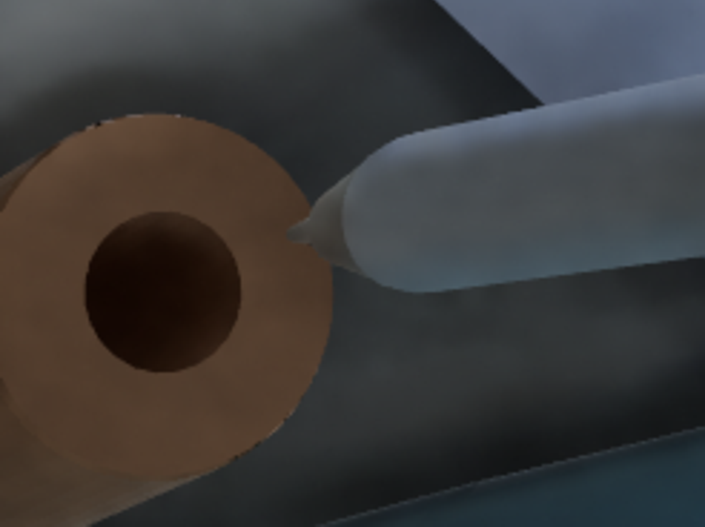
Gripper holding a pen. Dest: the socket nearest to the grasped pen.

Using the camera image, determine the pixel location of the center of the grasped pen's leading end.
(292, 234)

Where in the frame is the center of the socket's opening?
(164, 291)

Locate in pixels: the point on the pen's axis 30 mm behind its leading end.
(626, 179)

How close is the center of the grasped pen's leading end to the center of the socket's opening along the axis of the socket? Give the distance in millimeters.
30.8 mm

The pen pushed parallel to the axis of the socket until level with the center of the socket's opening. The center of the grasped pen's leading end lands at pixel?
(55, 357)

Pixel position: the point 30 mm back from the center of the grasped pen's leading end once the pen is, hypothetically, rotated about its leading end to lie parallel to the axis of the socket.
(575, 87)

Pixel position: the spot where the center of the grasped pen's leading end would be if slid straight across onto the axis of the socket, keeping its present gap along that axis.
(403, 165)

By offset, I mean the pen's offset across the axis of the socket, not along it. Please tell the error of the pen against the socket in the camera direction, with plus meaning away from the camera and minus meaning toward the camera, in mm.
-7.9 mm

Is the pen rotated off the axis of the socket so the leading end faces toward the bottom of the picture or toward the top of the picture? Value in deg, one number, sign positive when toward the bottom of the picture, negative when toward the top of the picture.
-10

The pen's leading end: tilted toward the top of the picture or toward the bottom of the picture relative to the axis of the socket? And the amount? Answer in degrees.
Up, 10°

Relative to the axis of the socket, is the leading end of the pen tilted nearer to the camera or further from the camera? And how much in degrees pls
Nearer, 1°

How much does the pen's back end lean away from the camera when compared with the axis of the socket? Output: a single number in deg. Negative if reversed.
1
